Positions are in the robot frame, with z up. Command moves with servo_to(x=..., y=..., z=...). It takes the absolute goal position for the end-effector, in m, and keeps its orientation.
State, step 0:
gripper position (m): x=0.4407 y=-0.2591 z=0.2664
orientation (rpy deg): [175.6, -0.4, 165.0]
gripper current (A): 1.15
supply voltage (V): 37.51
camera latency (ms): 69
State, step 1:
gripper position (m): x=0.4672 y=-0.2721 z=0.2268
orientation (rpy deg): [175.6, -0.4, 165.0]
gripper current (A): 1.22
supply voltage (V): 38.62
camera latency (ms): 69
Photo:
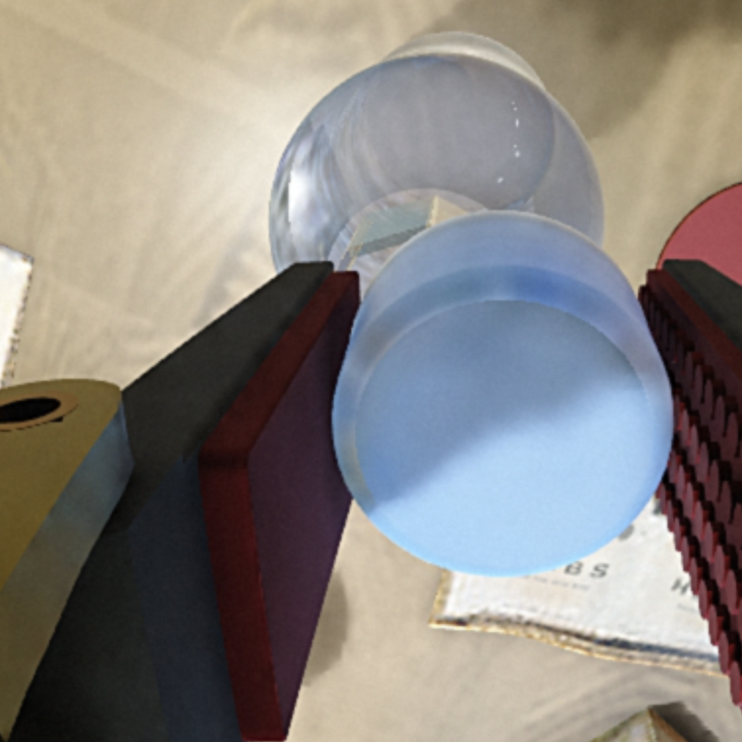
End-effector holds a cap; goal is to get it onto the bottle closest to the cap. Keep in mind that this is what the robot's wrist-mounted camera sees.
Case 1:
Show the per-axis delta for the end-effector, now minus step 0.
x=0.0265 y=-0.0130 z=-0.0396
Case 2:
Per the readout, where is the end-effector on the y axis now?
-0.2721
